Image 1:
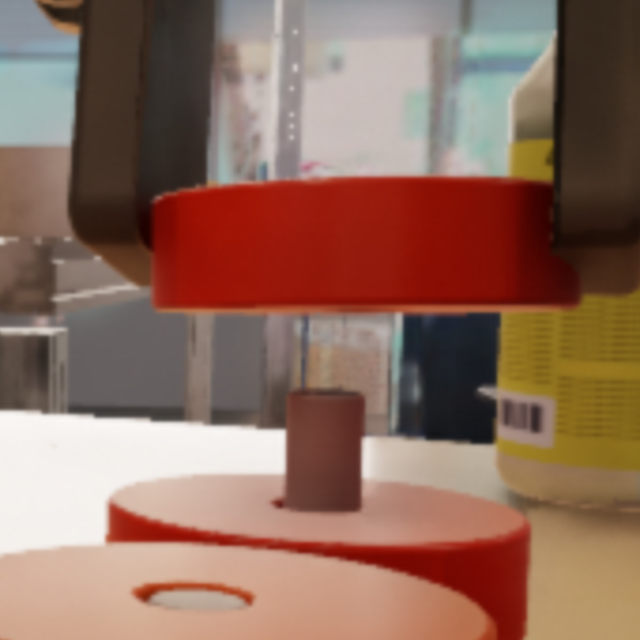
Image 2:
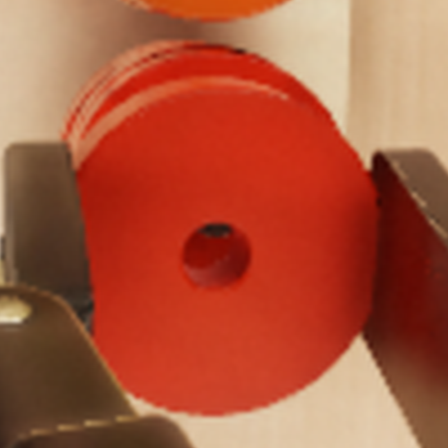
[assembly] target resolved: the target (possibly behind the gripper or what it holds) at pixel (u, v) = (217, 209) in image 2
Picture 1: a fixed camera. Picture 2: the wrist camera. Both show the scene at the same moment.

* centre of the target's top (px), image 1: (326, 391)
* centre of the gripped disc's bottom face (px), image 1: (359, 310)
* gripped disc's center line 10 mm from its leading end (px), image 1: (359, 199)
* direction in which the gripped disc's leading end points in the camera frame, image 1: [0.00, 1.00, 0.00]
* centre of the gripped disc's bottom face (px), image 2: (206, 236)
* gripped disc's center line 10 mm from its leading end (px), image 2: (222, 255)
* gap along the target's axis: 7 mm
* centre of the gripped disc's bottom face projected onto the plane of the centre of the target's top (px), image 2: (198, 226)
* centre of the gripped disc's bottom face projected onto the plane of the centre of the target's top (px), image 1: (356, 390)
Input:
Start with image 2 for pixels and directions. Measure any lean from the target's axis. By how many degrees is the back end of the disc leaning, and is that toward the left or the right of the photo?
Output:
3°, toward the right.
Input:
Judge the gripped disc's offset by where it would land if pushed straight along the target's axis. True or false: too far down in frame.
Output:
True
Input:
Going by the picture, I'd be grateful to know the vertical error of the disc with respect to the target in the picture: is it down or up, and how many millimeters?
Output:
Down, 2 mm
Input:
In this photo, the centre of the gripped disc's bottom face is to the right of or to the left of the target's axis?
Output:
left
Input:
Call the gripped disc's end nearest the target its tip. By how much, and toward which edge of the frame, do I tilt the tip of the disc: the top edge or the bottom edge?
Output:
3° toward the bottom edge
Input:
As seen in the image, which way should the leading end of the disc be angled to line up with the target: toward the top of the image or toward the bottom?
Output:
bottom
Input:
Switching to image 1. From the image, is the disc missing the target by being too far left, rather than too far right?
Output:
No
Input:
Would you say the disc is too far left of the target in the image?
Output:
No
